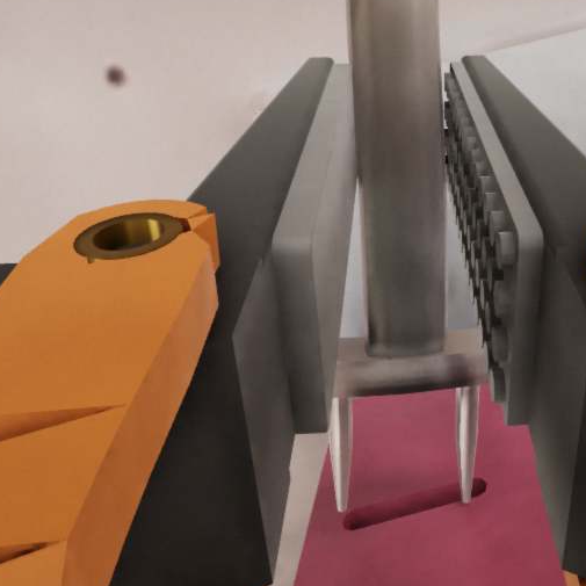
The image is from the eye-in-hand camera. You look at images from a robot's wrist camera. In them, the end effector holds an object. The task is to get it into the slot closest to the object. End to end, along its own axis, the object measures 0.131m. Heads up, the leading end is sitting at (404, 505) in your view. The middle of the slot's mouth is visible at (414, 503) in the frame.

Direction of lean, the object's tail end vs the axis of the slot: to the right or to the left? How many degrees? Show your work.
Leading end at (404, 505)
50 mm back along its center line: (396, 260)
If it were straight, that would be at (338, 263)
The difference has a component of 55.1 px to the right
At about 5.44 px/mm, that's 55.1 / 5.44 = 10.1 mm
Its tail end leans asin(10.1 / 50) = 12° that way, so its leading end points to the left
Answer: right, 12°

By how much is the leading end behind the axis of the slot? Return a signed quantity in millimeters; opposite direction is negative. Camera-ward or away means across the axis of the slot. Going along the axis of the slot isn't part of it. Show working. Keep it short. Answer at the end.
Leading end at (404, 505), slot at (414, 503)
Gap along the axis ≈ 3.0 mm
Pushed straight in, it lands at (408, 519)
Its miss has a component of 12.7 px toward the viewer
Scale that way ≈ 2.77 px/mm
Offset = 12.7 / 2.77 = 4.6 mm
Answer: -4.6

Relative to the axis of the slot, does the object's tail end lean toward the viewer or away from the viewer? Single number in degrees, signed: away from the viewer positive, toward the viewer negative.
-7

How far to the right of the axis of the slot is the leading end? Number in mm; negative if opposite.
-2.1
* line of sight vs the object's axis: 54°
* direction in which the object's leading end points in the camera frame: [0.02, 0.98, 0.20]
